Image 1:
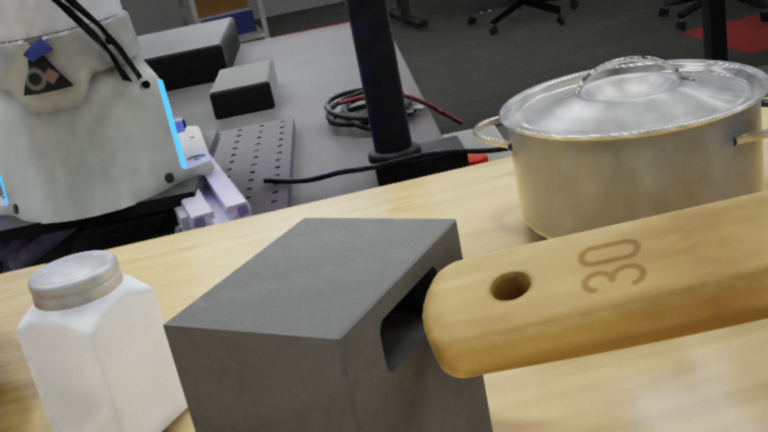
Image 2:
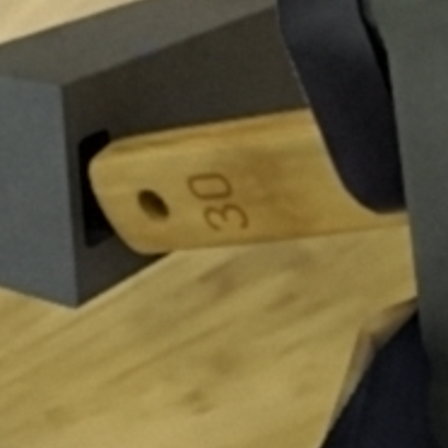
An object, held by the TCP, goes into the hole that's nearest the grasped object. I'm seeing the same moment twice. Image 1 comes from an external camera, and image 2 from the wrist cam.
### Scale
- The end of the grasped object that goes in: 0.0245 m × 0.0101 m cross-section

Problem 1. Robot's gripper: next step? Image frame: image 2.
Swing the object's back end 13.0° down in the image and 13.7° farther from the camera, pivoting on its leading end. Twist it 14.5° clockwise, as seen from its back end. Shift the object 1.6 mm up in the image and 0.9 mm closer to the camera. Then push it straight in.
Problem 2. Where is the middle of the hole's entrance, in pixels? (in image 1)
[413, 317]
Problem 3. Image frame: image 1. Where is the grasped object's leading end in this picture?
[427, 324]
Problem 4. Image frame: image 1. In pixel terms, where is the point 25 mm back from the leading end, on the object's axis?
[559, 298]
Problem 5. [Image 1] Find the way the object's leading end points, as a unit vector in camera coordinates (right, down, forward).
[-0.94, 0.22, 0.26]
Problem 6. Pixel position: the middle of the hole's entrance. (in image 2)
[97, 189]
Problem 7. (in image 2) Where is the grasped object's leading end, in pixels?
[112, 199]
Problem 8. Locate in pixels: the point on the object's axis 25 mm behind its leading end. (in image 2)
[194, 188]
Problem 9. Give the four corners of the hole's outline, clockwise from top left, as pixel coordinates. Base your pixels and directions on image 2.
[77, 140], [109, 126], [116, 234], [85, 251]
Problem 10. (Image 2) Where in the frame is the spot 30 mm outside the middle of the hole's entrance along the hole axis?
[213, 213]
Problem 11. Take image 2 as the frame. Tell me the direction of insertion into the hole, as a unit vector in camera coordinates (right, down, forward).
[-0.81, -0.07, 0.58]
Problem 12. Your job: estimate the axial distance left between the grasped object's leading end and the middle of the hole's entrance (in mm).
3.8
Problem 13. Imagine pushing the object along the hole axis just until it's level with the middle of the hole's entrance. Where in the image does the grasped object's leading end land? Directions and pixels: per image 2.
[98, 196]
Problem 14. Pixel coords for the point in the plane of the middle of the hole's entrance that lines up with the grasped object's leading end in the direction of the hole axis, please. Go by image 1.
[409, 322]
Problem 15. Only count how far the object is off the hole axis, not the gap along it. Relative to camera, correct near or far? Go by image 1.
Far
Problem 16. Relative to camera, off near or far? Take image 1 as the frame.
Near
